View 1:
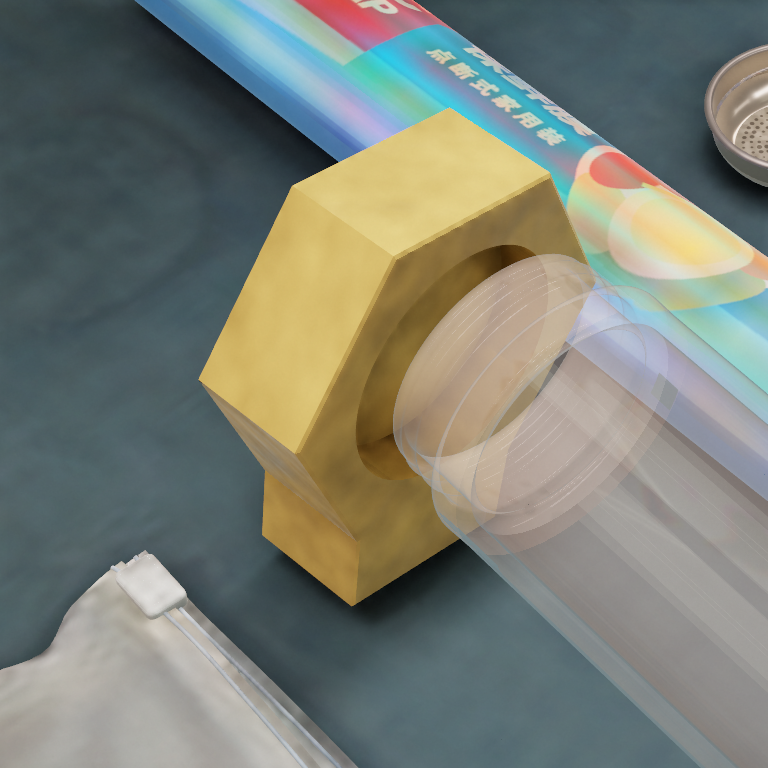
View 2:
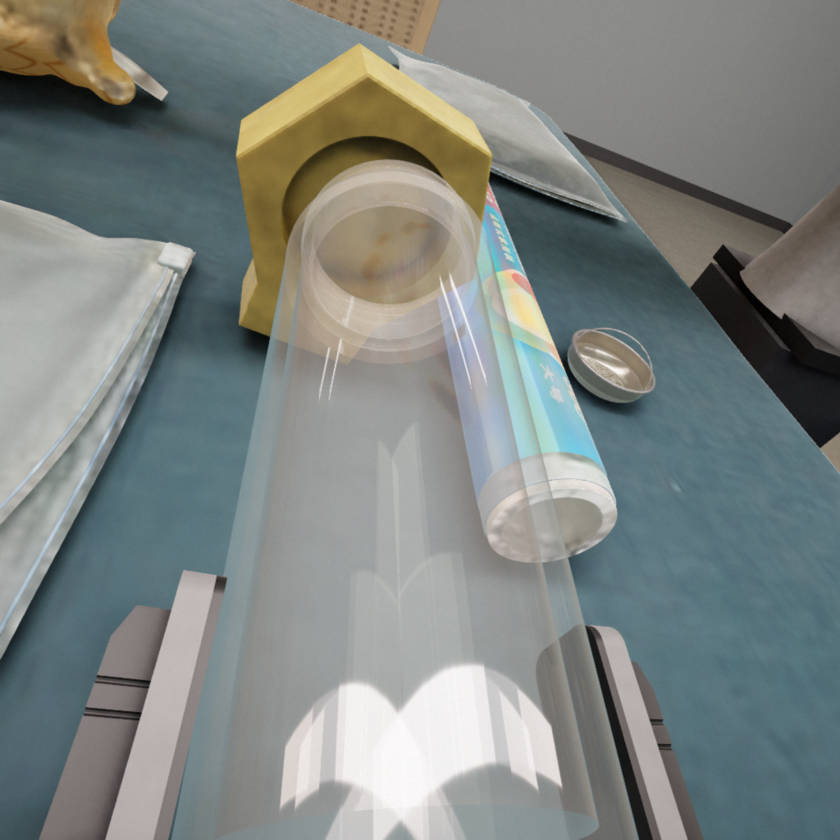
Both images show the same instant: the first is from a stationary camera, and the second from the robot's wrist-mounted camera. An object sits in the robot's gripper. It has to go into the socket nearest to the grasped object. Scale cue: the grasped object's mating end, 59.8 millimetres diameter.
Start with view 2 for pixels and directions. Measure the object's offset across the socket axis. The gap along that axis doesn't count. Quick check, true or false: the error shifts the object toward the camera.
False
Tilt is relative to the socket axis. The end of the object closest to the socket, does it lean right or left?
It leans right.
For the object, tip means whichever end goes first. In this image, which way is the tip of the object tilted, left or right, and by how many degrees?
Right, 6 degrees
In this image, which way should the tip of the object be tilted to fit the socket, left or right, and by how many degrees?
Left, 6 degrees
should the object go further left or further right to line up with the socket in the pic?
further left
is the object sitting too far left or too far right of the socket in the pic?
too far right
